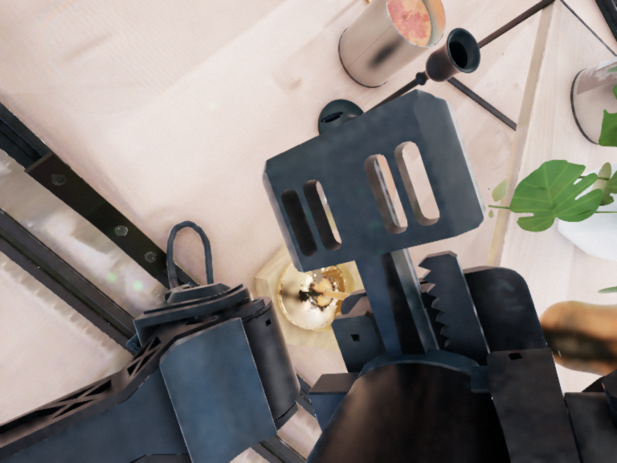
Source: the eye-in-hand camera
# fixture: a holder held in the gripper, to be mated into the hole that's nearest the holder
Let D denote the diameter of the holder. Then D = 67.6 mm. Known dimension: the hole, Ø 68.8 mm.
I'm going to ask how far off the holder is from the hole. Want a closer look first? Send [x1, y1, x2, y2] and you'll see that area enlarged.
[210, 200, 390, 380]
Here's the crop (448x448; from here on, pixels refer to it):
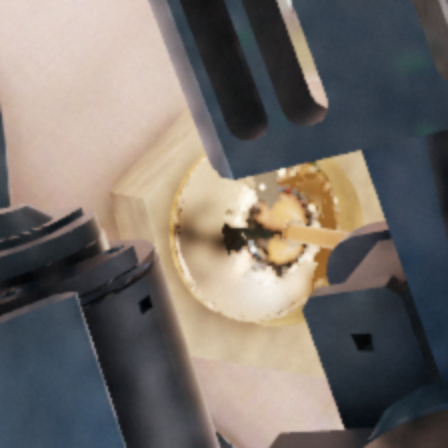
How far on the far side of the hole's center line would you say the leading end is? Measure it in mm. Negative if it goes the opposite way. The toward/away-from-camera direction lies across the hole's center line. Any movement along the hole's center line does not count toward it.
-13
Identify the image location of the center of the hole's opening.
(285, 233)
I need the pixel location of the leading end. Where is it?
(255, 226)
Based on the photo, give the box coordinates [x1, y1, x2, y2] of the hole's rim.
[200, 141, 363, 326]
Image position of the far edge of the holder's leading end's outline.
(333, 242)
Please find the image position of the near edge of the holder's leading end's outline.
(171, 208)
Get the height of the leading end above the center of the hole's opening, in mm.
1
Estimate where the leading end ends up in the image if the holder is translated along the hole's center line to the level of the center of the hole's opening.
(254, 226)
